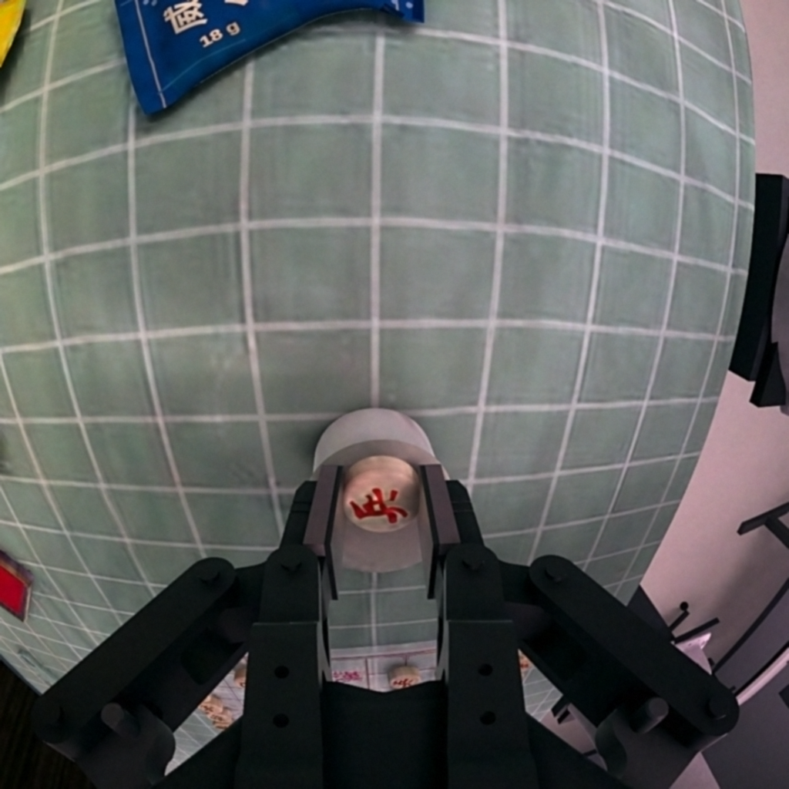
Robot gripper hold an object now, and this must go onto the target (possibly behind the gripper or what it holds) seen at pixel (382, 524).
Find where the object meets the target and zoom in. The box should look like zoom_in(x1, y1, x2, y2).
zoom_in(120, 230, 520, 630)
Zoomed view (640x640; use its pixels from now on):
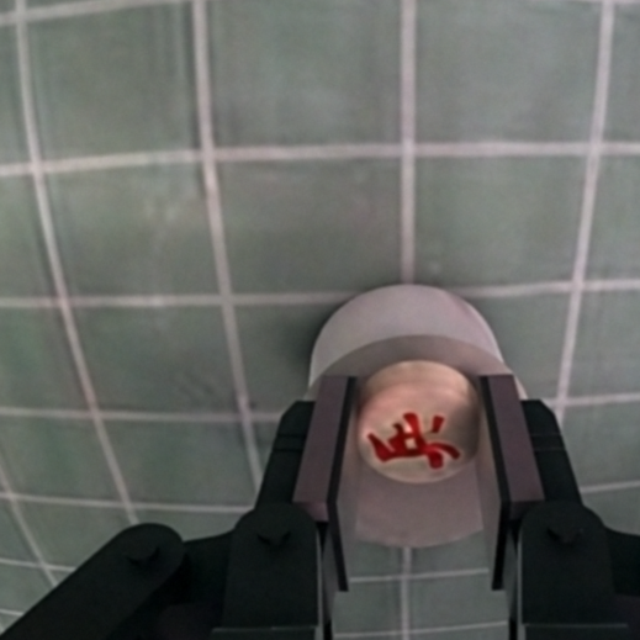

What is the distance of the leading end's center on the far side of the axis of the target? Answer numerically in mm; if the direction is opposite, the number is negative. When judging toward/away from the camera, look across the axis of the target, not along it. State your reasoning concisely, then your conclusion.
Leading end at (418, 408), target at (419, 470)
Gap along the axis ≈ 1.7 mm
Pushed straight on, it lands at (417, 403)
Its miss has a component of 67.1 px towards the camera
Scale that way ≈ 3.54 px/mm
Offset = 67.1 / 3.54 = 19.0 mm
So: -19.0

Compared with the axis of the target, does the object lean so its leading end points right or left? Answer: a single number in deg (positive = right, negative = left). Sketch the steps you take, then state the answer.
Leading end at (418, 408)
10 mm back along its center line: (418, 440)
If it were straight, that would be at (422, 439)
The difference has a component of 4.4 px left
At about 5.26 px/mm, that's 4.4 / 5.26 = 0.8 mm
Its back end leans asin(0.8 / 10) = 5° that way, so its leading end points right
So: 5
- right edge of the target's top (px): (540, 451)
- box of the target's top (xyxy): [295, 369, 540, 549]
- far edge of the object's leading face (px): (424, 453)
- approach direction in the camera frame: [-0.12, -0.41, 0.90]
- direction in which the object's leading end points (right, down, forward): [-0.03, -0.42, 0.91]
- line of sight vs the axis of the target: 43 deg
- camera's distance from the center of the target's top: 14.6 cm
